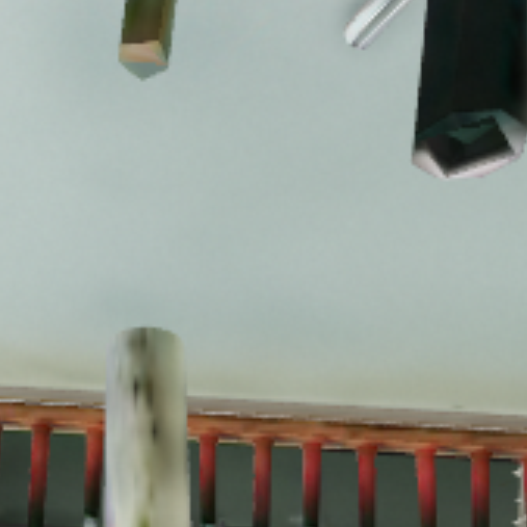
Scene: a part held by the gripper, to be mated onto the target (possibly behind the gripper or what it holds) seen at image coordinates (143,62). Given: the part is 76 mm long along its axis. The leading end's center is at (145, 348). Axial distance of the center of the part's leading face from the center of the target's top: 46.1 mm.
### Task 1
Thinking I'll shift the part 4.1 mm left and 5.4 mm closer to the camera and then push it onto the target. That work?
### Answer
Not yet. Tilt the part's rear end 5° left and 10° farther from the camera, pivoting on its leading end. Then make that move, and guide it straight on.
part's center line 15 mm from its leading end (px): (146, 435)
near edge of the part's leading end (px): (147, 326)
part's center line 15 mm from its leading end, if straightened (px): (137, 441)
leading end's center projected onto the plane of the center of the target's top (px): (166, 88)
